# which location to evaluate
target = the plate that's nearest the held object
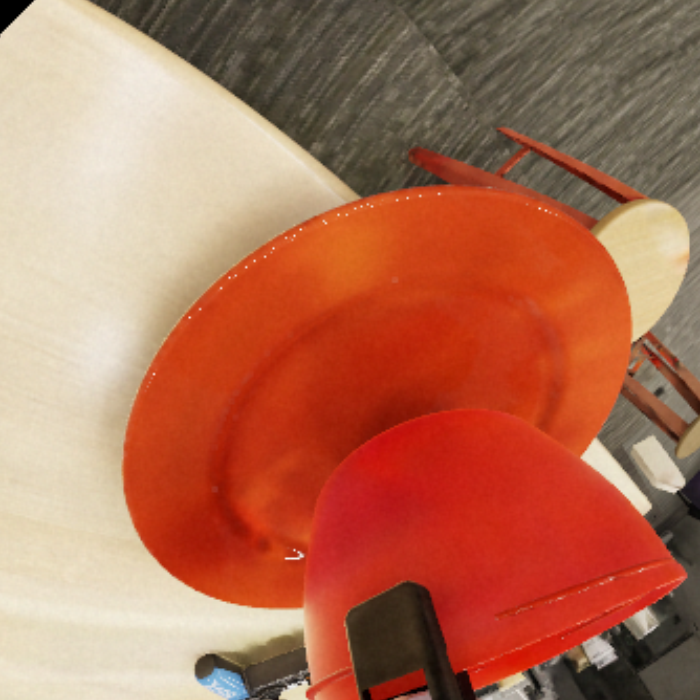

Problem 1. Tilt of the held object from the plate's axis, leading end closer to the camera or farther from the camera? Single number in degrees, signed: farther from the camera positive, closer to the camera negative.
0

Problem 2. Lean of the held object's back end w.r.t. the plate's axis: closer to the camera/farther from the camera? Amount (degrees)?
0°

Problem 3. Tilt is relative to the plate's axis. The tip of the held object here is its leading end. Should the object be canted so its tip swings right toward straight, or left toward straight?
Left

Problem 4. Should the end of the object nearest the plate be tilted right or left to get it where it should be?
left

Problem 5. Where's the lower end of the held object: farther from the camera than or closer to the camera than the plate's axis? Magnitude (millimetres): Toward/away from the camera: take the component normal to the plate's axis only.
Closer, 12.6 mm
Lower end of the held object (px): [435, 485]
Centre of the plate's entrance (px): [417, 476]
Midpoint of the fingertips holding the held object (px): [392, 598]
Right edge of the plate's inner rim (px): [622, 355]
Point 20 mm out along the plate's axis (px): [436, 508]
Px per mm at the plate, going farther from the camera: 1.1
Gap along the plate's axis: 16.6 mm
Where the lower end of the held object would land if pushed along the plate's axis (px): [419, 457]
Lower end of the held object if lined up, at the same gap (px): [433, 503]
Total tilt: 8°
